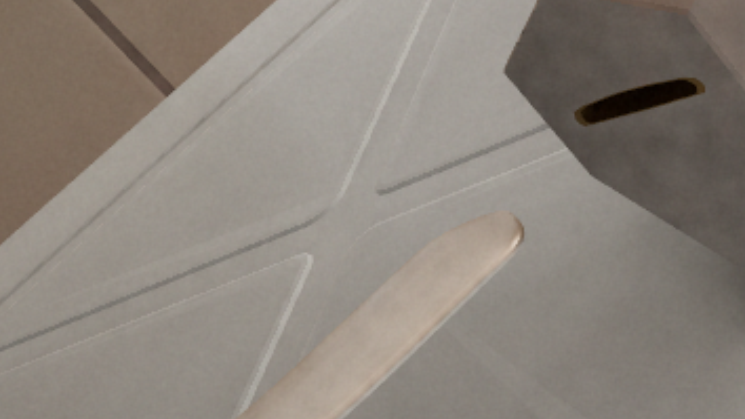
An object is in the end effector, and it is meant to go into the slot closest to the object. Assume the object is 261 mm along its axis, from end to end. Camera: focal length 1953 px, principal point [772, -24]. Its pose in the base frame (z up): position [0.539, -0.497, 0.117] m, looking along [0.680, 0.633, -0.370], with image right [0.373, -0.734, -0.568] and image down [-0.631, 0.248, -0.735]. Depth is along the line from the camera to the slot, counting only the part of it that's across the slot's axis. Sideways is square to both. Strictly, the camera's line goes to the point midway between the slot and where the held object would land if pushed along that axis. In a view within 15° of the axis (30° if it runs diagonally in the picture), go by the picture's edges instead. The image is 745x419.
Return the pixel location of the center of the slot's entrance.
[635, 100]

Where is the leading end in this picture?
[507, 216]

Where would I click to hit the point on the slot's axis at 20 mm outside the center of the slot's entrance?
[552, 234]

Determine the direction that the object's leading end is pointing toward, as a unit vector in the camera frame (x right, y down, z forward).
[0.62, -0.55, 0.56]

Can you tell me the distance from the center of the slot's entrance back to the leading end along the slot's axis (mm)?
20.7 mm

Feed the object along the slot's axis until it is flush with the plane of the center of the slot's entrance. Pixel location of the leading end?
[597, 78]

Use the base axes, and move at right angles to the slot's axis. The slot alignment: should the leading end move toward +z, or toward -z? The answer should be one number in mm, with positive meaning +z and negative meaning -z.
-4.0

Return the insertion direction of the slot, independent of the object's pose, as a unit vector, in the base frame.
[1.00, 0.00, 0.00]

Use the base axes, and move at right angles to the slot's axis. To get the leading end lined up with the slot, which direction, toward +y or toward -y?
-y

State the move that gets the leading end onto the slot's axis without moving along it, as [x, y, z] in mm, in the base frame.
[0.0, -2.6, -4.0]

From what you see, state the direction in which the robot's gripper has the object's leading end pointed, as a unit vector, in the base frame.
[0.96, -0.24, -0.15]

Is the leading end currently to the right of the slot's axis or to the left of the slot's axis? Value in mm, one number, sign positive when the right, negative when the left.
-4.8

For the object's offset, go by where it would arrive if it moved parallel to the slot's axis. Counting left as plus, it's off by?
4.8 mm

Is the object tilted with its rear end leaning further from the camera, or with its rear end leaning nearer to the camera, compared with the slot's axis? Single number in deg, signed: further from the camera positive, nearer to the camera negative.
+8

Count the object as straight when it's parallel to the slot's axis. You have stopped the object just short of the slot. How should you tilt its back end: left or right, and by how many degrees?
Right, 14°

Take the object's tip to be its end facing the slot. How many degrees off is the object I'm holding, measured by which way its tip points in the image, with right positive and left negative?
14°
